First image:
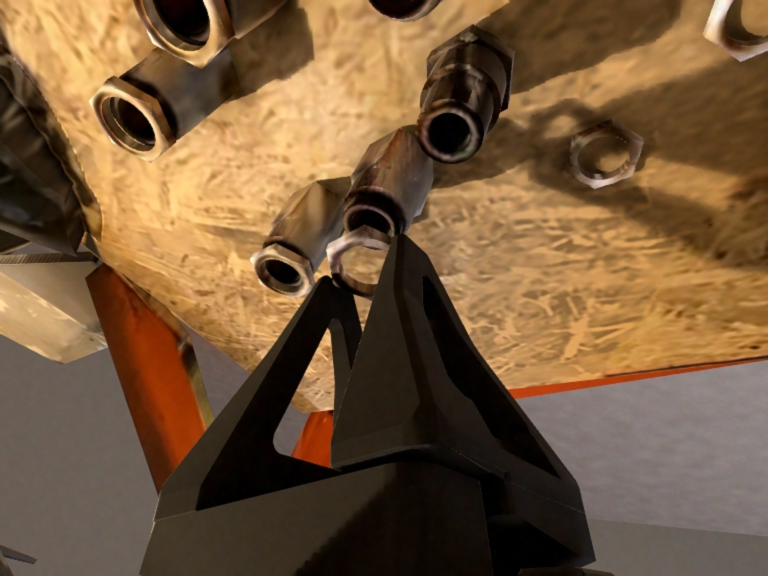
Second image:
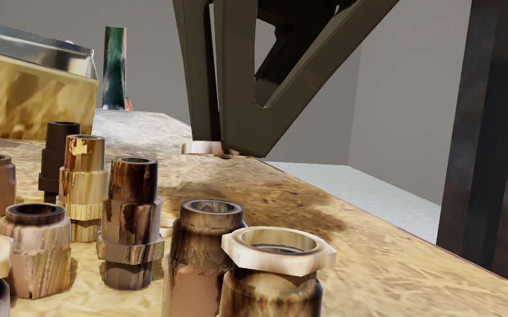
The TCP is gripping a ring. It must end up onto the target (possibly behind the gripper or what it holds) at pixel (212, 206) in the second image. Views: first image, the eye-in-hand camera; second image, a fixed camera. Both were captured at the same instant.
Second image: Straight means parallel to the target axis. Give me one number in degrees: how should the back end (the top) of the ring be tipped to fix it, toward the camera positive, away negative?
+11°

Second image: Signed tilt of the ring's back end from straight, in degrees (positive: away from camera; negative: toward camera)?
+11°

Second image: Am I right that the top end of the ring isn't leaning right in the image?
Yes

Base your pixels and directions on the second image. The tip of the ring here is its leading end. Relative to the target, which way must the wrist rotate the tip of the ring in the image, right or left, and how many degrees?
Left, 2 degrees

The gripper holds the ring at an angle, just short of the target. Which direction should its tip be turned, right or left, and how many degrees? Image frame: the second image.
Left, 2 degrees

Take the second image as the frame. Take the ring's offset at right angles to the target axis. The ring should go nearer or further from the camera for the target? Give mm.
Nearer, 4.3 mm.

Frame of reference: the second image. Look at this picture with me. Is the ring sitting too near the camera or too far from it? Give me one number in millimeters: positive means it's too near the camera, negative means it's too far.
-4.3 mm

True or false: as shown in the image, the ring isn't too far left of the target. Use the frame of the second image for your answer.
True
